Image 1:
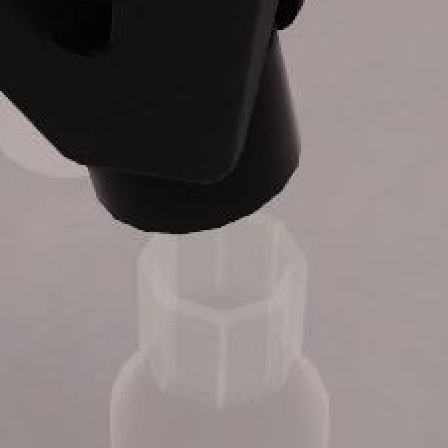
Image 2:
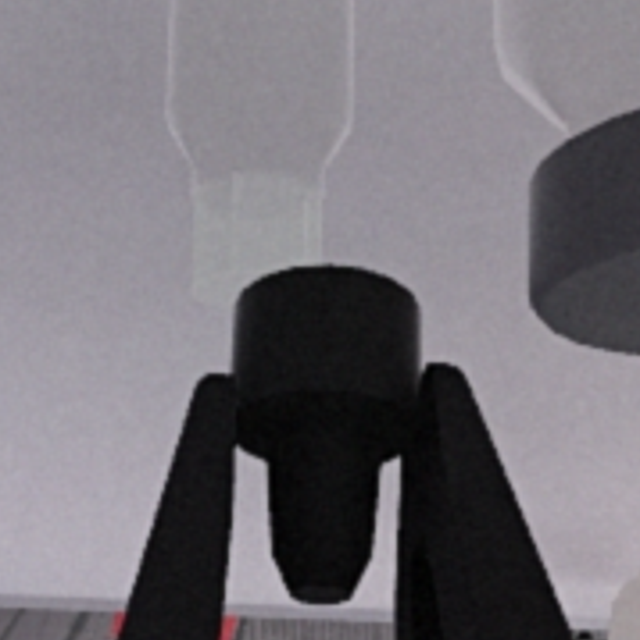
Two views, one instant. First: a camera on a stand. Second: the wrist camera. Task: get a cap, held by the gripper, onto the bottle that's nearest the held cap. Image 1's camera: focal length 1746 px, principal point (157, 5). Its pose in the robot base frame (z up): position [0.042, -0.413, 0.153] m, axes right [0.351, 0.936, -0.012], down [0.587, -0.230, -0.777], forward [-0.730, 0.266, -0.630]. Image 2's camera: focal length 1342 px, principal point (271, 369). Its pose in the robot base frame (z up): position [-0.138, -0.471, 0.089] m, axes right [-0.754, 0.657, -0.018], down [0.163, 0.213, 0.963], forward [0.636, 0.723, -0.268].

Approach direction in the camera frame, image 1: [0.01, 0.78, 0.63]
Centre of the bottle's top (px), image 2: (256, 292)
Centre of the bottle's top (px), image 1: (222, 260)
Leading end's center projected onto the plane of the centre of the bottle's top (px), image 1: (195, 190)
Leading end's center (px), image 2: (326, 312)

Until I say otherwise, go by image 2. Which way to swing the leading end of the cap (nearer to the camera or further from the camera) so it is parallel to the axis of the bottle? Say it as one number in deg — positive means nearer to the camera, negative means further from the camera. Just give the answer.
12

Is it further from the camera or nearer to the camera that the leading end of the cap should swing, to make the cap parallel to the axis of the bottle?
Nearer

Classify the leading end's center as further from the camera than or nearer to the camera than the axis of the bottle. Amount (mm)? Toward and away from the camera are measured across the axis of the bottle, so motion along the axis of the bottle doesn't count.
Nearer, 4.8 mm
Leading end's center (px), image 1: (195, 160)
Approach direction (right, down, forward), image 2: [0.02, -0.96, 0.27]
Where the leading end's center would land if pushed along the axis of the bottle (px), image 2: (327, 277)
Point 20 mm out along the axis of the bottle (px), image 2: (252, 483)
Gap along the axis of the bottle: 3.6 mm
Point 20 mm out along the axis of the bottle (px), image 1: (225, 81)
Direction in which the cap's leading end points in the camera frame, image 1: [0.20, 0.80, 0.56]
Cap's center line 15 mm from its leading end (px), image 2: (325, 451)

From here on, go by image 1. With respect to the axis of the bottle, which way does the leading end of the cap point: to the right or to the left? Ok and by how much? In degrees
Right, 11 degrees

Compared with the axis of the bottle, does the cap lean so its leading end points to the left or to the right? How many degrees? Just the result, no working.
Right, 11 degrees
